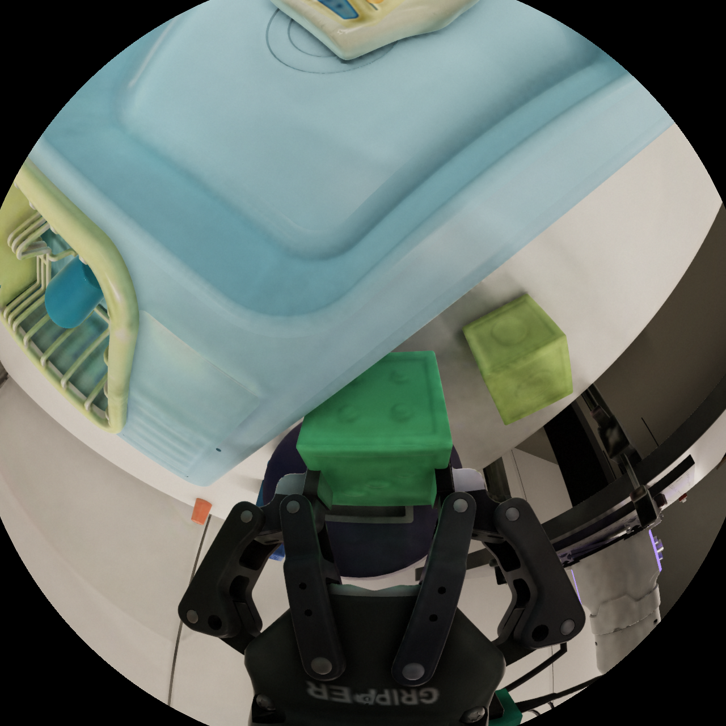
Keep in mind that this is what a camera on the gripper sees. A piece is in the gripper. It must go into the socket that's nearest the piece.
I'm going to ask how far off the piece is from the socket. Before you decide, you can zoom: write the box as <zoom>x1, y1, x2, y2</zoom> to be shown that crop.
<zoom>220, 290, 500, 570</zoom>
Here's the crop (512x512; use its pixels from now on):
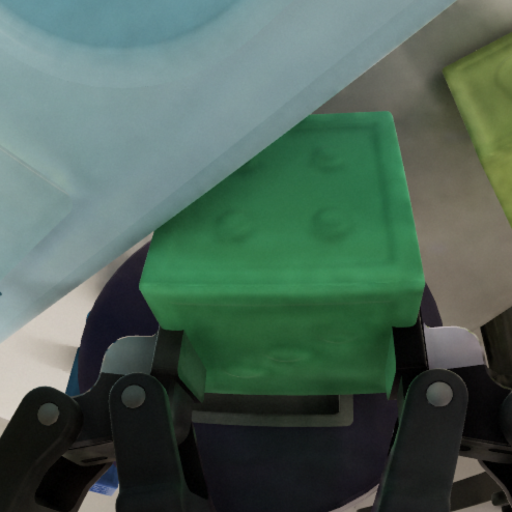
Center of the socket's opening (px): (255, 338)
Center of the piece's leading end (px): (300, 314)
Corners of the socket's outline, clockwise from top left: (188, 271), (336, 271), (340, 414), (162, 407)
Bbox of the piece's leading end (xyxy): [199, 241, 399, 393]
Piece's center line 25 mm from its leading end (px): (295, 265)
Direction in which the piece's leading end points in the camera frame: [0.11, 0.78, 0.61]
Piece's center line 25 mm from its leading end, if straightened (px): (296, 265)
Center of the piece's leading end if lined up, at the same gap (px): (247, 303)
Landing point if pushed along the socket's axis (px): (303, 347)
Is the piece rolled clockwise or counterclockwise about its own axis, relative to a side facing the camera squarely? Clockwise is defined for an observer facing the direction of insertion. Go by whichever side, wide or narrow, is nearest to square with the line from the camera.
Clockwise
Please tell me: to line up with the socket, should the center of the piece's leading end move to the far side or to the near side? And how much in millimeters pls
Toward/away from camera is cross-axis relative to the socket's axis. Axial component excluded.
7 mm to the far side
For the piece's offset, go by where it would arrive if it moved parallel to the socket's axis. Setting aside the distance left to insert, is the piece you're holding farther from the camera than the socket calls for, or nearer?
Nearer
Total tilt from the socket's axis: 1°
